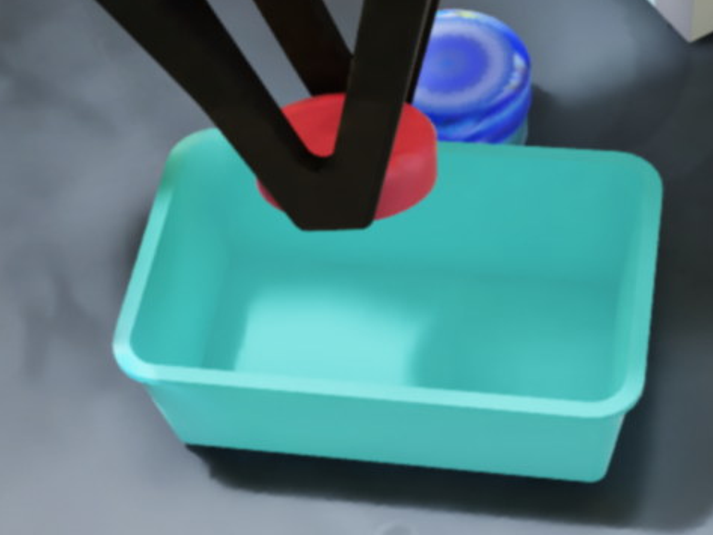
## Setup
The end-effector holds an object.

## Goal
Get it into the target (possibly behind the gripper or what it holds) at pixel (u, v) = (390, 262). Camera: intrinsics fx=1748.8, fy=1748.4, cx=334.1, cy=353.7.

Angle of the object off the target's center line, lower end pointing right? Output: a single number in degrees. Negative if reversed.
-6
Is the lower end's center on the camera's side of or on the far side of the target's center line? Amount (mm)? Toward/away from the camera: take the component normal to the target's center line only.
far side, 1.4 mm
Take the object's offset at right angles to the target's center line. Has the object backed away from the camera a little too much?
Yes
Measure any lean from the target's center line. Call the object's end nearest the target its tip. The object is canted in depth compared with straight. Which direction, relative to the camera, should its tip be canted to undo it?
Away from the camera
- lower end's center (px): [346, 177]
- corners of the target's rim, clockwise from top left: [189, 139], [648, 166], [623, 405], [122, 362]
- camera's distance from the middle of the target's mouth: 36.4 cm
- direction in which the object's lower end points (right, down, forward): [0.04, 0.81, 0.59]
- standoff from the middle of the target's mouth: 26.7 mm
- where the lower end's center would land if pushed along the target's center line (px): [360, 261]
